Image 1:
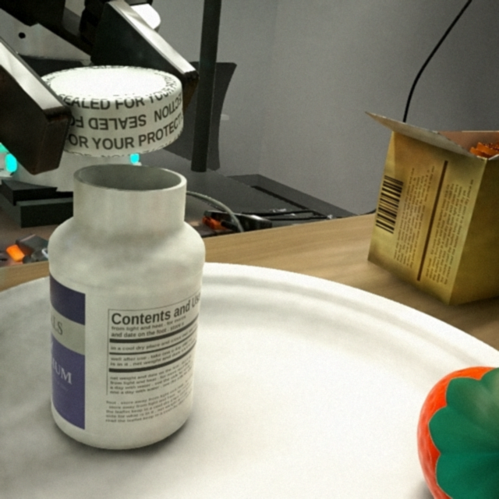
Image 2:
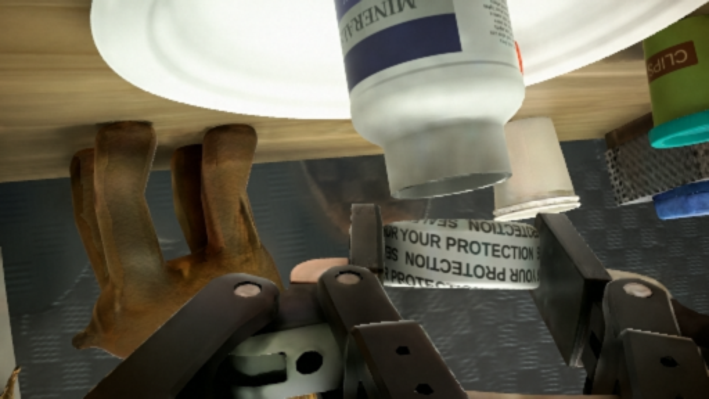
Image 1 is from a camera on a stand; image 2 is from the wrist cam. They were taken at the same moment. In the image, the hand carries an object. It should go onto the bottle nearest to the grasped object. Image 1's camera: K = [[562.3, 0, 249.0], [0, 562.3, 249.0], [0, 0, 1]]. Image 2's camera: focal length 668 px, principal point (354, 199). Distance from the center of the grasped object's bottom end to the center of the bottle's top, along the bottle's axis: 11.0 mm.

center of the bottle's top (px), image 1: (131, 176)
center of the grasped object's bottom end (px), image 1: (113, 134)
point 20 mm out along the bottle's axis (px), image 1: (133, 105)
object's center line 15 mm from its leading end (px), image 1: (108, 81)
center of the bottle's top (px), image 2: (451, 186)
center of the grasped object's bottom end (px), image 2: (457, 225)
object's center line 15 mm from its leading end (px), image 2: (457, 286)
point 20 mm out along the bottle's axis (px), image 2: (464, 262)
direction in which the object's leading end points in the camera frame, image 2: [0.02, -0.99, 0.12]
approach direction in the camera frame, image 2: [-0.15, -0.98, 0.15]
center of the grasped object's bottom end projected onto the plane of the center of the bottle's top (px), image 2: (450, 183)
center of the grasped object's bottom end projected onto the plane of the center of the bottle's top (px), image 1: (112, 172)
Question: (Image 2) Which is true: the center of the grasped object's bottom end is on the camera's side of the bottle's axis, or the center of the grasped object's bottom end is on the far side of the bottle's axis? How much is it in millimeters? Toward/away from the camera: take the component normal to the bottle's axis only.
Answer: camera's side, 6 mm
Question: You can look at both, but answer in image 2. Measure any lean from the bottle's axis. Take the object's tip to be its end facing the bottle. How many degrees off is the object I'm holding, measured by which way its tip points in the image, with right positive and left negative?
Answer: 10°
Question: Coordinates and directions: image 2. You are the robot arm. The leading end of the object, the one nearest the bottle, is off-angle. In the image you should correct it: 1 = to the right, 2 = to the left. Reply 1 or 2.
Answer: 2
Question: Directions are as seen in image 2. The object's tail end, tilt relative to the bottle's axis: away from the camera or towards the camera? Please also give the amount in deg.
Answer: 0°
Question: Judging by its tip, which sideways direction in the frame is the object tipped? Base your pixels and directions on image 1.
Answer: Right
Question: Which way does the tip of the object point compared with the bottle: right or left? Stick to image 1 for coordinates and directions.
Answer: Right
